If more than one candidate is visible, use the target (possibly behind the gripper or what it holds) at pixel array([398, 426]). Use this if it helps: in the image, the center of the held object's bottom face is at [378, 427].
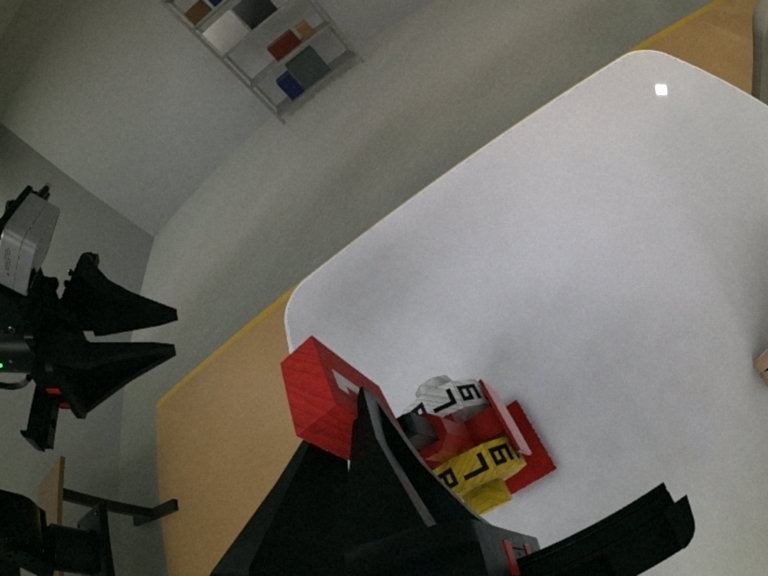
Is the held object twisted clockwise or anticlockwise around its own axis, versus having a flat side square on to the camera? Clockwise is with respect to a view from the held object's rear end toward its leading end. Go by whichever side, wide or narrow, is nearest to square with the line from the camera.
clockwise

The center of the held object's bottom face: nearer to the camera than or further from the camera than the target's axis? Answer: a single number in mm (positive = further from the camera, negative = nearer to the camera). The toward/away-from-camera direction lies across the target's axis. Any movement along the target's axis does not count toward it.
+6.0

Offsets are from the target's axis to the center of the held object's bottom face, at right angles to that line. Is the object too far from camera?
Yes

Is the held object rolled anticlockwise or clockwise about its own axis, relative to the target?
anticlockwise

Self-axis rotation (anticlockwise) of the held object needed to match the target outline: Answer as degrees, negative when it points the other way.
-15

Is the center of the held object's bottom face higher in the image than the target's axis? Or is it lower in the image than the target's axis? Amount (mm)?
lower, 3.1 mm

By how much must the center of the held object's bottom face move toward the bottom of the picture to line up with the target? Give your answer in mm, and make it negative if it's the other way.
-3.1

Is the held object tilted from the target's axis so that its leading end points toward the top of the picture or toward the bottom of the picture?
down

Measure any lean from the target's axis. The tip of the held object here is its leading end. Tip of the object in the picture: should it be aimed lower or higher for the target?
higher

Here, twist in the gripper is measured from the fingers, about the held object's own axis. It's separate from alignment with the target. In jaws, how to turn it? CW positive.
+13°

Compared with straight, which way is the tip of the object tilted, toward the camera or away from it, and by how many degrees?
Toward the camera, 7°

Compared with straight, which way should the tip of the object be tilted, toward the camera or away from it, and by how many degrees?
Away from the camera, 7°

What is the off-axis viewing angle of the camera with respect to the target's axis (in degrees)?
31°

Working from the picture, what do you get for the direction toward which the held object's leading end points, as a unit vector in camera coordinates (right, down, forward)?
[0.56, 0.60, 0.57]

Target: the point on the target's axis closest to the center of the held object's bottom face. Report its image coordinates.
[391, 424]

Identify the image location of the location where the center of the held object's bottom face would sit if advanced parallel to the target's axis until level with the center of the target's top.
[386, 429]
